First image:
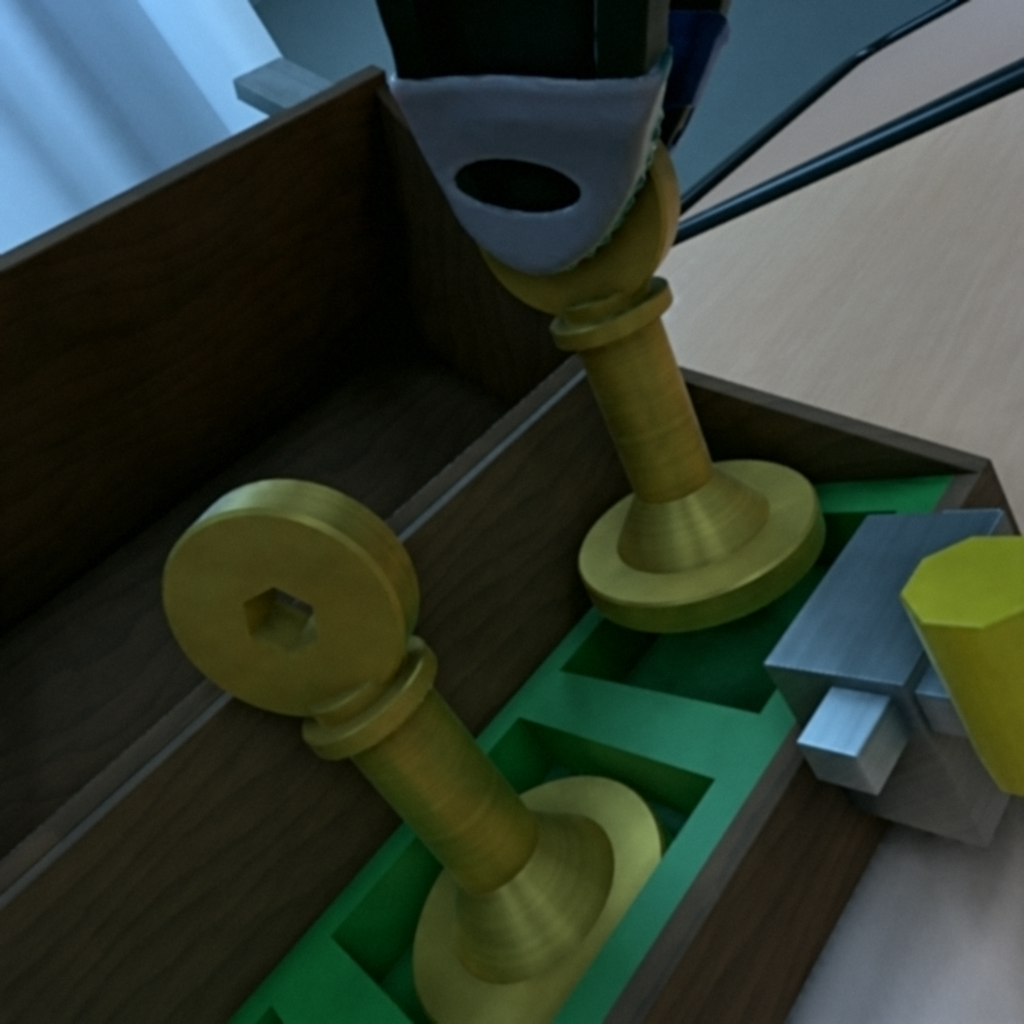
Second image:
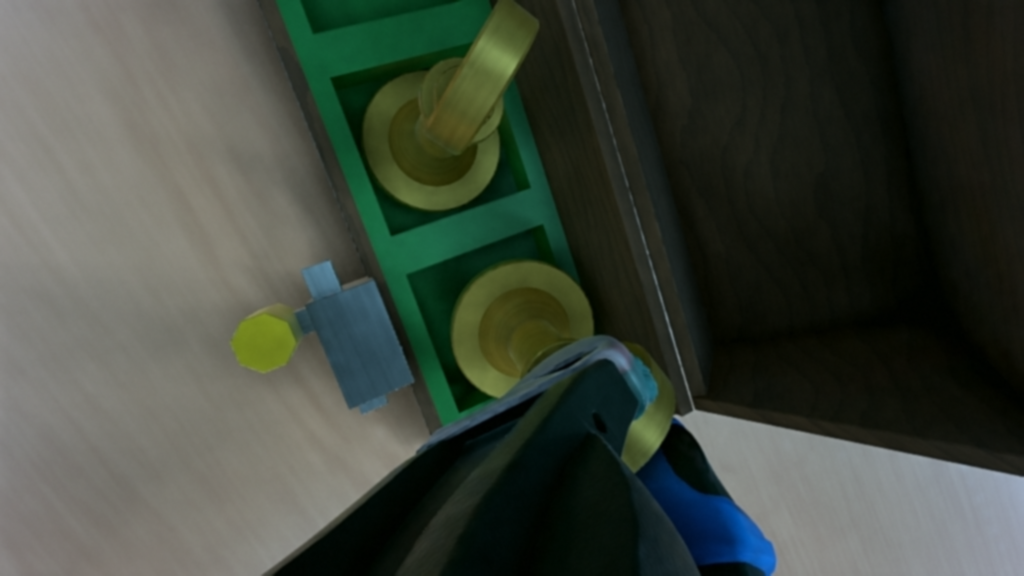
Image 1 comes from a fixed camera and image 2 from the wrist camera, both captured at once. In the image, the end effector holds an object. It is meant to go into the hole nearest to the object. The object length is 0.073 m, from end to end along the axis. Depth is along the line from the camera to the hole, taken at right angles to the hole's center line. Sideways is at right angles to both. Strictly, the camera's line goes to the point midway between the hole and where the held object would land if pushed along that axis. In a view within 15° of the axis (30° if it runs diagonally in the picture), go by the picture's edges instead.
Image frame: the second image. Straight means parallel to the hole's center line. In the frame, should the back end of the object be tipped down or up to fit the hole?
up
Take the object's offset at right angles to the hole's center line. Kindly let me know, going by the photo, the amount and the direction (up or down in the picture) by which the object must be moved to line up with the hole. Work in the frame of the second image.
Up, 0.7 mm
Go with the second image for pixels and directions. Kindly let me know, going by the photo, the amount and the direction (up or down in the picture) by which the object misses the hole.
Down, 0.7 mm
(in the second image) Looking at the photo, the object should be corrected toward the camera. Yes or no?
Yes
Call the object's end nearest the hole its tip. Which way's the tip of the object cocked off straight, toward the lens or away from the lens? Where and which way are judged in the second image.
Away
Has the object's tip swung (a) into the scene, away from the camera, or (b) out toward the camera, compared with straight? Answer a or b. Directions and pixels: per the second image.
a
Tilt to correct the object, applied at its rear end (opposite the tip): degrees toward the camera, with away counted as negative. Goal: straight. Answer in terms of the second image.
-4°
